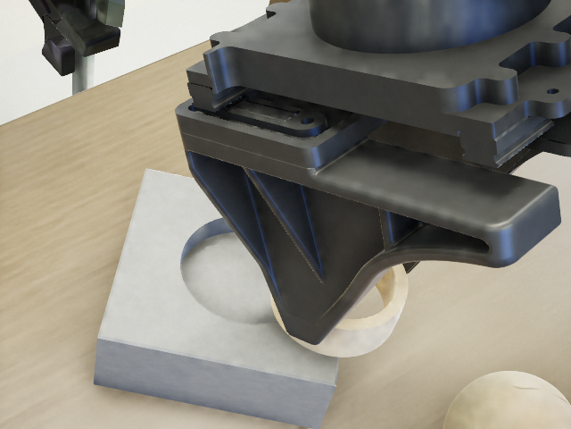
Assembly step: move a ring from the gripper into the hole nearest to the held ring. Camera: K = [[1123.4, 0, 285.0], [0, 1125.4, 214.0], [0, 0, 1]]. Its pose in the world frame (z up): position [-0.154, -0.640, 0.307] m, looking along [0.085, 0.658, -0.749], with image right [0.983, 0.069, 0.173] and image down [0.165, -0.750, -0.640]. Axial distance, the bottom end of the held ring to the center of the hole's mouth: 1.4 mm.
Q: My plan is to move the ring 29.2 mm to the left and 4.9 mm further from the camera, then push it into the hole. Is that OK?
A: Yes. It's already straight, so go ahead.
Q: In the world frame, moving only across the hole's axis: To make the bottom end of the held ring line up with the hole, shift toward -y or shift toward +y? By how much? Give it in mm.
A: 9.5 mm +y
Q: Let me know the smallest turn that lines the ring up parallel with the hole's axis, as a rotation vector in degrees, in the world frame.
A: [1, 0, 0]
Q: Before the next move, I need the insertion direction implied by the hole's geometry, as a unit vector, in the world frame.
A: [0.00, 0.00, -1.00]
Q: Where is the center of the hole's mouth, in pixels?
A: [247, 267]
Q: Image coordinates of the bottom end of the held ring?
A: [333, 303]
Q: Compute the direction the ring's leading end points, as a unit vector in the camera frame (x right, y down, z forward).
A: [-0.18, 0.65, 0.74]
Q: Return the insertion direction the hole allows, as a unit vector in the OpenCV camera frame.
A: [-0.17, 0.64, 0.75]
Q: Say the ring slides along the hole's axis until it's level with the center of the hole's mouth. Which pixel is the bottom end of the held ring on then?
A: [332, 305]
